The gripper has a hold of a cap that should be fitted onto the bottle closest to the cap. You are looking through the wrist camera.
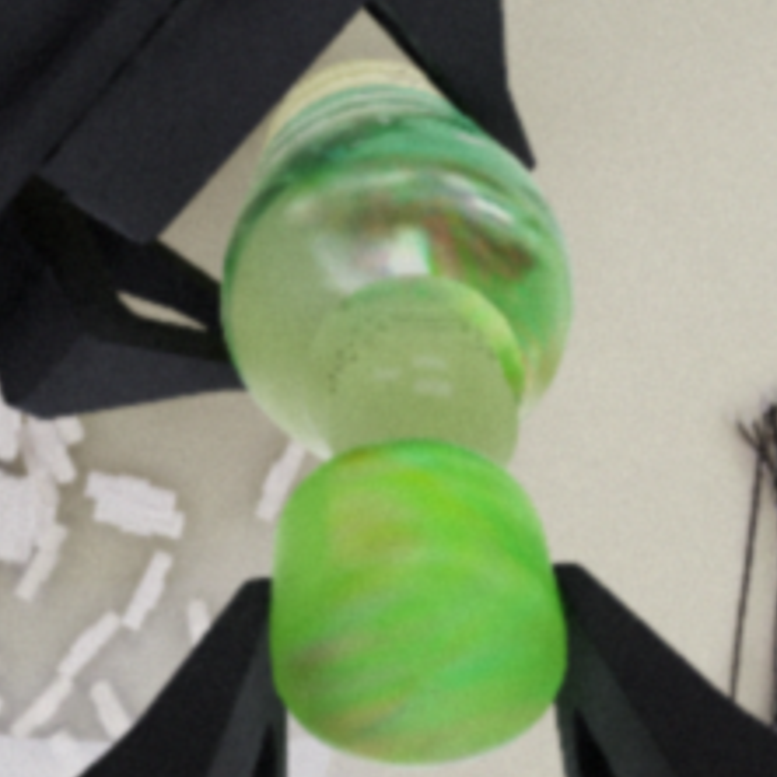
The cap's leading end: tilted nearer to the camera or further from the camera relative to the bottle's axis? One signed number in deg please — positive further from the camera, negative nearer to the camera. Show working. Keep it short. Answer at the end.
If it were straight, the cap would be seen about 28° from end-on
It's seen about 39° from end-on
Its tail end leans 39 - 28 = 11° further from the camera, so its leading end points nearer to the camera
So: -11

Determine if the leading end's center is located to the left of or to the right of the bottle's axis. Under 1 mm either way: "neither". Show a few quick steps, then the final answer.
Leading end at (407, 546), bottle at (423, 429)
Gap along the axis ≈ 18.9 mm
Pushed straight on, it lands at (398, 476)
Its miss has a component of 31.0 px to the left
Scale that way ≈ 7.88 px/mm
Offset = 31.0 / 7.88 = 3.9 mm
So: Left

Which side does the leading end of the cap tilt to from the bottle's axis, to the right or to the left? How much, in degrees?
Right, 1°

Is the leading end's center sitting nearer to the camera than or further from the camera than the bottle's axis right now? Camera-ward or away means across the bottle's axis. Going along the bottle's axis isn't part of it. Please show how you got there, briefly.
Leading end at (407, 546), bottle at (423, 429)
Gap along the axis ≈ 18.9 mm
Pushed straight on, it lands at (398, 476)
Its miss has a component of 42.5 px further from the camera
Scale that way ≈ 7.21 px/mm
Offset = 42.5 / 7.21 = 5.9 mm
So: Further

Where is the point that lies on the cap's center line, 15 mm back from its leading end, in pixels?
(415, 641)

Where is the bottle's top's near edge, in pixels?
(409, 338)

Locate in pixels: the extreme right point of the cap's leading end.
(542, 530)

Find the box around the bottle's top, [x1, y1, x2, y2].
[327, 338, 519, 515]

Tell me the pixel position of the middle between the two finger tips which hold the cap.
(412, 614)

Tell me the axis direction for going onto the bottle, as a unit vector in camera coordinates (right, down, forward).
[0.03, -0.34, 0.94]

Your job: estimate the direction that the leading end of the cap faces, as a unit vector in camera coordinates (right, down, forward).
[0.03, -0.50, 0.87]

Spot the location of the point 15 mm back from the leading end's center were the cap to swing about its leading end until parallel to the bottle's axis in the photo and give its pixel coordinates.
(415, 619)
